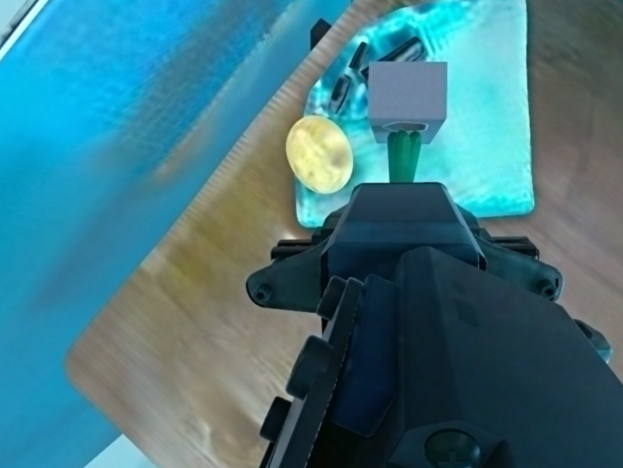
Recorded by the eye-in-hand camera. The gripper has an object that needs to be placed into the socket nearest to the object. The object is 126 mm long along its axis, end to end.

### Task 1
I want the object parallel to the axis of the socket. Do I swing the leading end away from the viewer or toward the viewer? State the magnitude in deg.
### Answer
0°
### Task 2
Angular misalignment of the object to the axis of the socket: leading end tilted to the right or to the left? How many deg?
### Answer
right, 1°
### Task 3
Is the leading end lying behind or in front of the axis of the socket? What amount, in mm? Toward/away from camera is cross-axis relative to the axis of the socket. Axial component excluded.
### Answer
Hard to tell from this view: probably between 6.0 mm in front and 4.0 mm behind. A closer look or another angle would help.
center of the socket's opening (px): [406, 127]
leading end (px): [405, 131]
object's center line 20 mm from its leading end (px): [404, 171]
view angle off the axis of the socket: 78°
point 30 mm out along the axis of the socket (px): [404, 187]
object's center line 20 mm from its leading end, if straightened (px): [404, 171]
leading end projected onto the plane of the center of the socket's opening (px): [405, 128]
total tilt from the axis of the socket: 1°
